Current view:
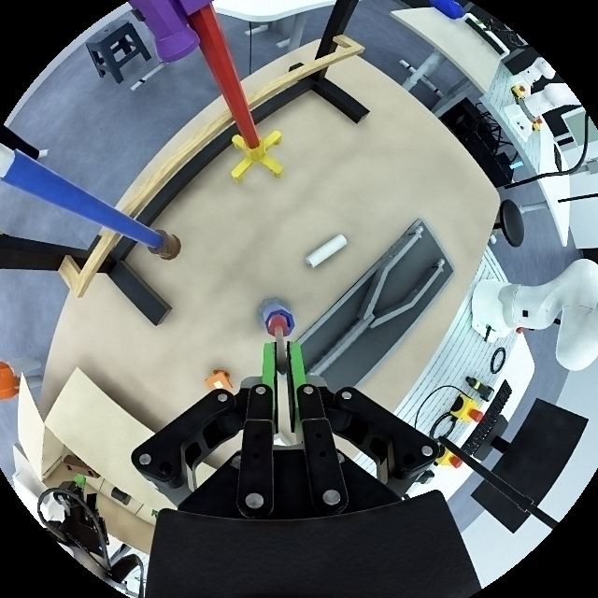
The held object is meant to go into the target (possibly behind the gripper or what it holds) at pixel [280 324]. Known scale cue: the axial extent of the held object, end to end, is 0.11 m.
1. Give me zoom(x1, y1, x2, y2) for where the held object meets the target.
zoom(220, 270, 320, 370)
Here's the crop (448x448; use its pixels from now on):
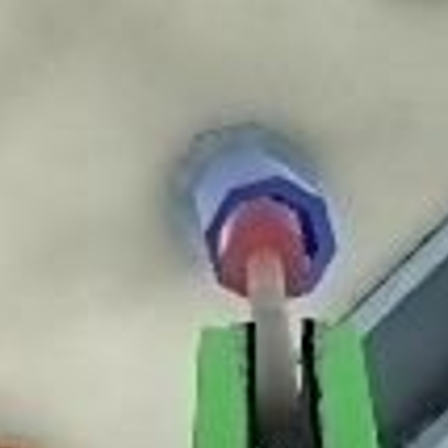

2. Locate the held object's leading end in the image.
(262, 236)

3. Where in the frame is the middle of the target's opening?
(271, 242)

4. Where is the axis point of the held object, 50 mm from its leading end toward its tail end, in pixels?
(268, 310)

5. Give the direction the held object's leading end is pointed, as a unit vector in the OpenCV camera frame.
[-0.11, -0.18, 0.98]

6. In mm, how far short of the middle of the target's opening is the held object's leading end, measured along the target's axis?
Hard to tell when looking along the axis: probably 0 to 23 mm. A side view would help.

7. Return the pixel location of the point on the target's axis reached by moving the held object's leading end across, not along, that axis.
(273, 246)

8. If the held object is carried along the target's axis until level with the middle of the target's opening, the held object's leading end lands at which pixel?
(259, 232)

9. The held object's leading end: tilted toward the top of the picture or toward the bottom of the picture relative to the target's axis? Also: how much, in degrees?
up, 7°

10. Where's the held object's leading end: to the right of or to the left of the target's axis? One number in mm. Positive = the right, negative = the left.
-3

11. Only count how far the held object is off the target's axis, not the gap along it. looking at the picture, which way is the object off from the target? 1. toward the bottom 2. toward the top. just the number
2

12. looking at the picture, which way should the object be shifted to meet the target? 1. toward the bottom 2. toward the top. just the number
1

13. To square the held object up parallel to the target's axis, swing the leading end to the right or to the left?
left
